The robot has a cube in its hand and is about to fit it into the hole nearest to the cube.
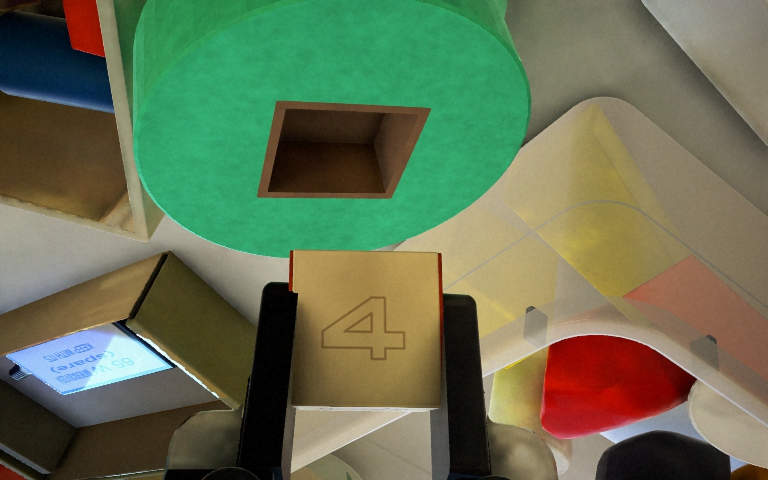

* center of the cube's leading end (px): (364, 266)
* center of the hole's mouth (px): (340, 154)
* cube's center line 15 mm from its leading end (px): (363, 336)
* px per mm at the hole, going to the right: 4.0
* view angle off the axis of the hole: 51 degrees
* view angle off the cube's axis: 77 degrees
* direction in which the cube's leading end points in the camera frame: [0.01, -0.97, 0.25]
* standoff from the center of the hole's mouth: 37.4 mm
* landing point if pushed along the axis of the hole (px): (338, 133)
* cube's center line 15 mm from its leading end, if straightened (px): (376, 329)
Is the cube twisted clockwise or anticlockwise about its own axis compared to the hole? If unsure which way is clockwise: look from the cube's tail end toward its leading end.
anticlockwise
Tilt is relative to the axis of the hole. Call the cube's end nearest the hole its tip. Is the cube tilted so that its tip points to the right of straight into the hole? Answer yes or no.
yes
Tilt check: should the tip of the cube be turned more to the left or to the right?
left
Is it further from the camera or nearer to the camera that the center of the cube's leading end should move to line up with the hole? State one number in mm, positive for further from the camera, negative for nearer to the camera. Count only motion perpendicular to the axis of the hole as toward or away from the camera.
8.1
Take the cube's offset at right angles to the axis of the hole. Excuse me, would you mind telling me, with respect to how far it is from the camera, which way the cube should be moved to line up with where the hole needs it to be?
Farther from the camera
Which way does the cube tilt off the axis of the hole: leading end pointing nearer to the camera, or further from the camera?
nearer
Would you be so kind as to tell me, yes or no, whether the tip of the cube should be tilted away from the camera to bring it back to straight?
Yes
